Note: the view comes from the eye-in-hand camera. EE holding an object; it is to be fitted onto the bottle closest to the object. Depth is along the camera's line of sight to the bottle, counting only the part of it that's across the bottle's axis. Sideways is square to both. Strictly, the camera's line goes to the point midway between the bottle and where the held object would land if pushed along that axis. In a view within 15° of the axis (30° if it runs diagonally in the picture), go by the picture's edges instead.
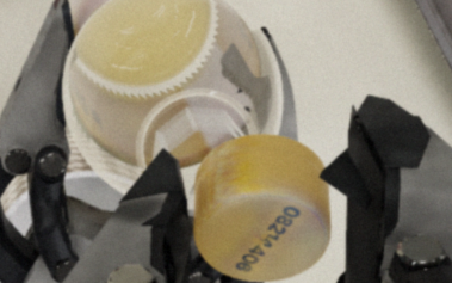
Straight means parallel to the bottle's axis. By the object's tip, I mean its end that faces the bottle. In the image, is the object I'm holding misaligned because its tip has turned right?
Yes
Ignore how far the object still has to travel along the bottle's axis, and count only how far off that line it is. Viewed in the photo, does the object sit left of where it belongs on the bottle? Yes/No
No
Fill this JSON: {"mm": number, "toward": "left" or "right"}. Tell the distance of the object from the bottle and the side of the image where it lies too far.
{"mm": 9.5, "toward": "right"}
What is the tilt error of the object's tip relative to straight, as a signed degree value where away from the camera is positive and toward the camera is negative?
-14.9°
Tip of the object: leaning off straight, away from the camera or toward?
Toward
